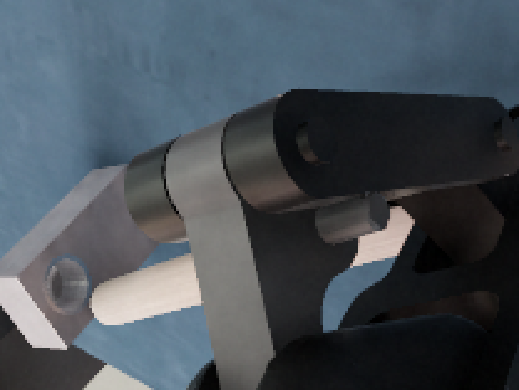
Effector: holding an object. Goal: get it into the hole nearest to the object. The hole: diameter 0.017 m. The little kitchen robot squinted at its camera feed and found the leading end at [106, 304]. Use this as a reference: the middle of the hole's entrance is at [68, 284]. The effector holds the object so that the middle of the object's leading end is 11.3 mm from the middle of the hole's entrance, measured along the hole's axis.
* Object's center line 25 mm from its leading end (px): [154, 293]
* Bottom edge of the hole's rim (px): [68, 310]
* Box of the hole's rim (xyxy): [47, 259, 88, 310]
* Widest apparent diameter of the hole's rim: 51 px
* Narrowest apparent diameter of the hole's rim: 41 px
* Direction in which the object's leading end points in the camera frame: [-0.64, 0.25, 0.73]
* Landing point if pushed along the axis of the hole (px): [85, 304]
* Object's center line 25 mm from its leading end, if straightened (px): [157, 305]
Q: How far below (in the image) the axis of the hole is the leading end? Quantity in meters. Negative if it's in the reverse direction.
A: 0.007
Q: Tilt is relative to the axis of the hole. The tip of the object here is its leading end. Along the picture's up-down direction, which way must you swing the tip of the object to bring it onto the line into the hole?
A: Upward
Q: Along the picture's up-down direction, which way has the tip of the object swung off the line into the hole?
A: Downward
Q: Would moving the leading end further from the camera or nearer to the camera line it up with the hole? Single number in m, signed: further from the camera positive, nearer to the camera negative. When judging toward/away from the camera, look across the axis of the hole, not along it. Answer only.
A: -0.007
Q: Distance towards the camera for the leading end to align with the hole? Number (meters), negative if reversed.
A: 0.007
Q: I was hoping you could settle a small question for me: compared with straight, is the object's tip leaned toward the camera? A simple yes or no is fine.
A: No
